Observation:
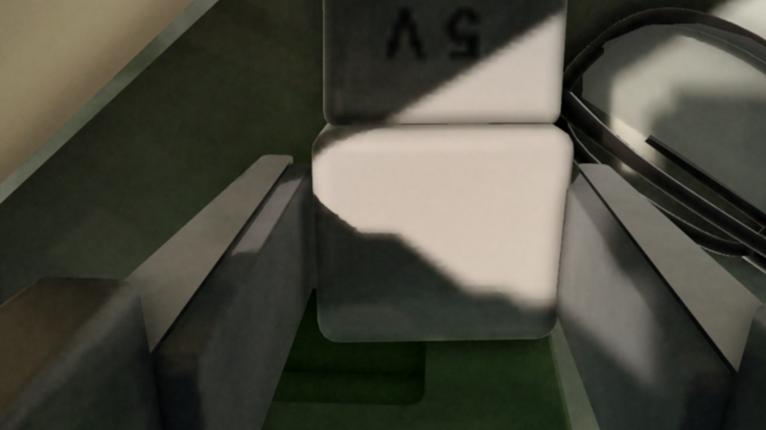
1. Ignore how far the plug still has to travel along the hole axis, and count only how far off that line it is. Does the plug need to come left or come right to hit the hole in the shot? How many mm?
Left, 19.5 mm
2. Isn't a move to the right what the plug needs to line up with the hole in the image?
No
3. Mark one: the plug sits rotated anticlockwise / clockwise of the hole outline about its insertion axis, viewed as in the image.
anticlockwise
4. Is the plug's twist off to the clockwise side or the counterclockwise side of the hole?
counterclockwise
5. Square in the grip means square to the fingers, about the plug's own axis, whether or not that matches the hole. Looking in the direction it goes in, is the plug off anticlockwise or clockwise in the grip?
anticlockwise
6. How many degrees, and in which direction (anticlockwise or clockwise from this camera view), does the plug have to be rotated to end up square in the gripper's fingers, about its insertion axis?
3°, clockwise
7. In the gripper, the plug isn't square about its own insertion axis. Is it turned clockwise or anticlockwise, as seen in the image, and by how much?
anticlockwise, 3°
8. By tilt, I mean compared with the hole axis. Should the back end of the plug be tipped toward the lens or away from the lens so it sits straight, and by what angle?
Toward the lens, 14°
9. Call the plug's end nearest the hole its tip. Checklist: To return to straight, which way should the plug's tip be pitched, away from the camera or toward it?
The tip should be pitched 14° away from the camera.
